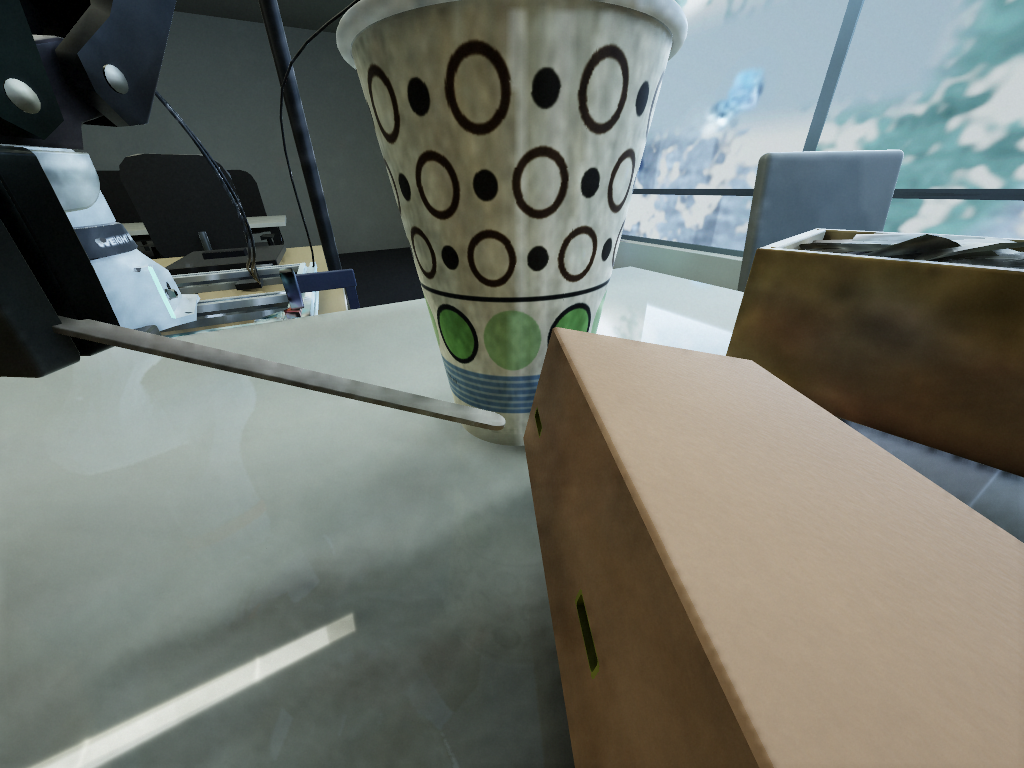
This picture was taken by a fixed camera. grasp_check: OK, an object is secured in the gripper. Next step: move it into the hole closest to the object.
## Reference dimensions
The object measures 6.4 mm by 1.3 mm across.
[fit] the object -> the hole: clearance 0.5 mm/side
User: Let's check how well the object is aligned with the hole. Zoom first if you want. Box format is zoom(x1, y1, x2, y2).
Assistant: zoom(370, 310, 590, 530)
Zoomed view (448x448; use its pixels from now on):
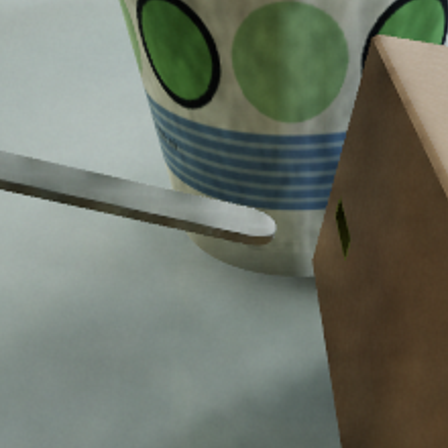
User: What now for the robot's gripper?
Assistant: Swing the object's rear end 6 degrees toward the bottom of the picture, pivoting on its leading end. Roll it 5 degrees clockwise, as seen from its rear end. Shift the object 1.4 mm toward the top of the picture and 4.7 mm to the near side. Then guide it straight in.
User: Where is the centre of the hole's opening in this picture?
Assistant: (342, 227)
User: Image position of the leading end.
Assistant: (275, 231)
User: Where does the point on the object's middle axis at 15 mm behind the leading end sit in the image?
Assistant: (140, 201)
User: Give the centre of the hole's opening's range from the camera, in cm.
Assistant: 7.9 cm
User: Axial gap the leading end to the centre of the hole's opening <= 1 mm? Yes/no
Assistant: No
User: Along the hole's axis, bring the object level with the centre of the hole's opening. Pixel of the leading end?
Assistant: (331, 238)
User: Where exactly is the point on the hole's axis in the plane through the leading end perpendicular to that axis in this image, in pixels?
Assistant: (283, 219)
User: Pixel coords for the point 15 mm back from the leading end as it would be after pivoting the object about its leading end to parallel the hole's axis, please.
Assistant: (138, 214)
